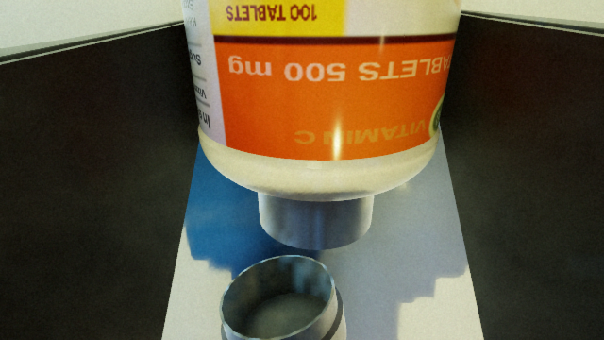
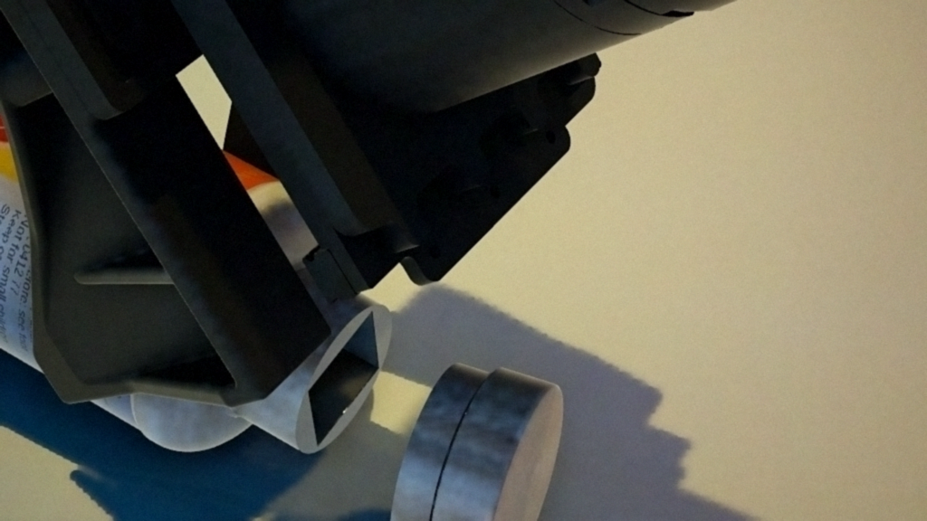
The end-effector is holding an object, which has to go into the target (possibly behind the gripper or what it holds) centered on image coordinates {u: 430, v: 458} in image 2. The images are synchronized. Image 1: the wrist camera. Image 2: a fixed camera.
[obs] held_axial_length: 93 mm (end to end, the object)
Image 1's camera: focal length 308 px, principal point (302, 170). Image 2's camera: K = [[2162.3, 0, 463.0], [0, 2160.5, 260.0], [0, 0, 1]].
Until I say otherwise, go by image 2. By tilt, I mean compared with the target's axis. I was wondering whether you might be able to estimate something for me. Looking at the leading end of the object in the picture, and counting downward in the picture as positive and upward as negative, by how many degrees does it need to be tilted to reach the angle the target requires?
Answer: -11°
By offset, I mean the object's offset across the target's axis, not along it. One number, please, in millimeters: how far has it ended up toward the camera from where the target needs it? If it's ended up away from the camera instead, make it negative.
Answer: -13.3 mm
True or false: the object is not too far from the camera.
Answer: False
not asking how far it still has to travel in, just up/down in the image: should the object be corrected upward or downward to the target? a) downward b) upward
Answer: a
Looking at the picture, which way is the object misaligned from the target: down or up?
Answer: Up
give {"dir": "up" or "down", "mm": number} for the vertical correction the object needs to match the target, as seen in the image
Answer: {"dir": "down", "mm": 9.1}
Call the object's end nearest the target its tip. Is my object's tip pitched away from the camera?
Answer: No.
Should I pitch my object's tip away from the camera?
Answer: Yes.
